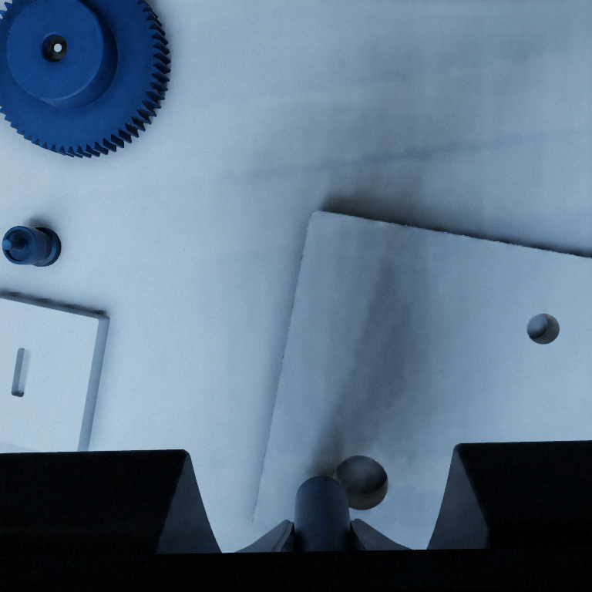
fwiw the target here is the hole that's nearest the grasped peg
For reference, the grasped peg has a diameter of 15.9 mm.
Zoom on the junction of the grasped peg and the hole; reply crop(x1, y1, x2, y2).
crop(190, 362, 420, 592)
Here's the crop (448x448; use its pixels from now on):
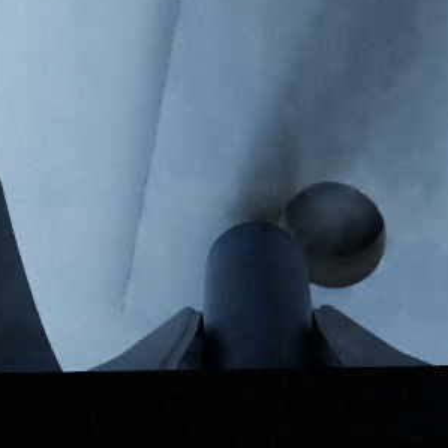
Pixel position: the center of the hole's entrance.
[331, 235]
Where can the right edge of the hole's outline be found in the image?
[384, 248]
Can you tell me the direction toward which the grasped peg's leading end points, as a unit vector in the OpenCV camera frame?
[0.03, -0.05, 1.00]
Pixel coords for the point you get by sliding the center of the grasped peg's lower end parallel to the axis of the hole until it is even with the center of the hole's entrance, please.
[261, 252]
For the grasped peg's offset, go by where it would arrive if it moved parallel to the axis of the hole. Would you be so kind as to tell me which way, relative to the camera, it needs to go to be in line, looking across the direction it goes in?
Toward the camera
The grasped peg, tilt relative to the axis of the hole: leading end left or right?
left
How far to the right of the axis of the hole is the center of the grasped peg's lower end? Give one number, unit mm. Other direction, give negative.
-10.5
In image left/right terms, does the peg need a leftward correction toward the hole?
No
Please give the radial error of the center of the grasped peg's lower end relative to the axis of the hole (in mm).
11.9 mm
